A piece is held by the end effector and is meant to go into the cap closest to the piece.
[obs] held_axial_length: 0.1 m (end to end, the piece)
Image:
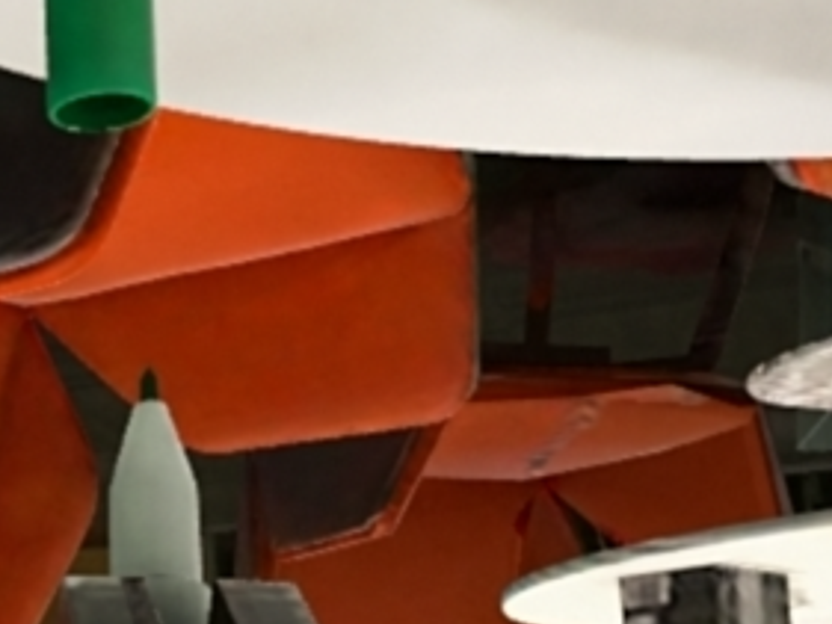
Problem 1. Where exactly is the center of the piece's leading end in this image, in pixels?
[148, 362]

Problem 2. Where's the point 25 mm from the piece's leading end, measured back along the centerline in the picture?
[156, 595]

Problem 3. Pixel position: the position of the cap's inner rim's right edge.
[151, 107]

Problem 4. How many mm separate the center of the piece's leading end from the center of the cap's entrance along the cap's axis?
24.1 mm

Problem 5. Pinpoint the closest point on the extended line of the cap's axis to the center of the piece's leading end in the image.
[110, 350]

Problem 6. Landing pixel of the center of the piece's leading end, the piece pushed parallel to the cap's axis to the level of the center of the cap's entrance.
[139, 128]

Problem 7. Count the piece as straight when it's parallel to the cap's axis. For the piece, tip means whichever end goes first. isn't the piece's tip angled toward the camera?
no

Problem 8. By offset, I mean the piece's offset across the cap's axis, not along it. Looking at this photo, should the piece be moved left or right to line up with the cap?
It should be moved left.

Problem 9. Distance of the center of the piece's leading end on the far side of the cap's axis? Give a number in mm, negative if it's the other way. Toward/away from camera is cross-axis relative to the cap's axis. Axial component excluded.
+5.3

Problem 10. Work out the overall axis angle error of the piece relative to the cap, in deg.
14°
